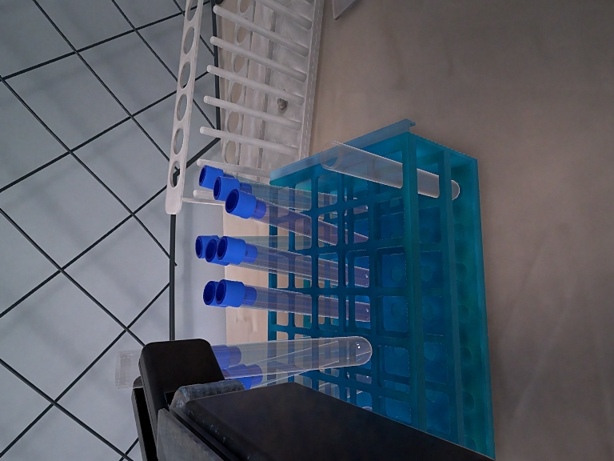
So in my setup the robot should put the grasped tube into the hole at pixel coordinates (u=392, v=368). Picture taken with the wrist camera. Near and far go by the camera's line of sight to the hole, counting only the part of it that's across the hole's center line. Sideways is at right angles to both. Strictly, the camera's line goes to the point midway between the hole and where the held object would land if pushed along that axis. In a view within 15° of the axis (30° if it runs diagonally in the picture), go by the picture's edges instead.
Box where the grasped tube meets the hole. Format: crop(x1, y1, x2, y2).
crop(290, 270, 450, 430)
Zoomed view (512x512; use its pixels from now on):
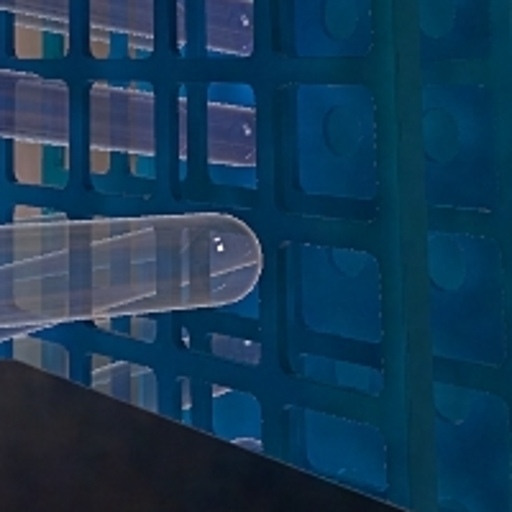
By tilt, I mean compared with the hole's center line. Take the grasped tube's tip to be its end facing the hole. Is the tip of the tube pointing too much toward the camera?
Yes
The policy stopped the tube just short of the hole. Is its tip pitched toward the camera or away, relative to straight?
Its tip is pitched toward the camera.
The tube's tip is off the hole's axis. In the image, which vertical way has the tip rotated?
Down
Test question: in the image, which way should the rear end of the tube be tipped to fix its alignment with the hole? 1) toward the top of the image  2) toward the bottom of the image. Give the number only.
2
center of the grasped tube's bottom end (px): (251,255)
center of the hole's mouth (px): (326,316)
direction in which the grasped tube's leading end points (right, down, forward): [0.85, 0.09, 0.51]
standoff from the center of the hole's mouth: 12.9 mm
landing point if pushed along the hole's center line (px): (312,247)
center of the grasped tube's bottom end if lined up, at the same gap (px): (265,328)
